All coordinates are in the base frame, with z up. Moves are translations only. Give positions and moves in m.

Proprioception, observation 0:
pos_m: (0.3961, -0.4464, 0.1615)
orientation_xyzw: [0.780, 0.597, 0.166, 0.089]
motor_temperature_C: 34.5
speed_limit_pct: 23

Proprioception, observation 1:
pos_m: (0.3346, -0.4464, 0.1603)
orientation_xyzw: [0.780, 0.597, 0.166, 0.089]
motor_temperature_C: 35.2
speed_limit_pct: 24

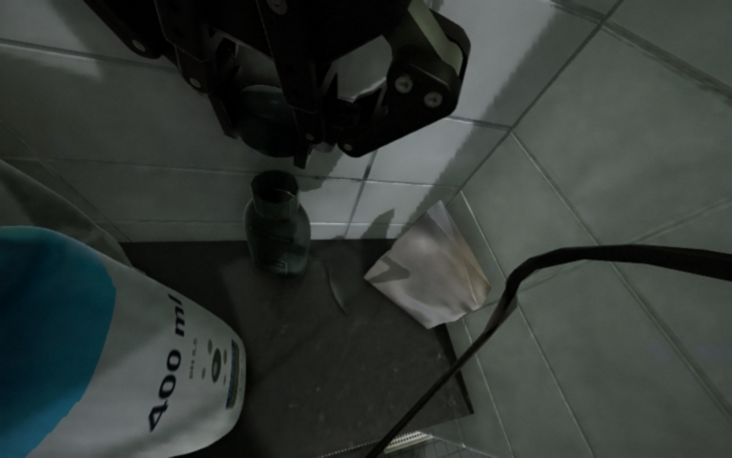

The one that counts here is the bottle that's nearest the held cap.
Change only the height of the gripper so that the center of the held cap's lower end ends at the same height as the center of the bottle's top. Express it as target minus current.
(0.0000, 0.0000, -0.0317)

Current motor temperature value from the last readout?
35.2 C
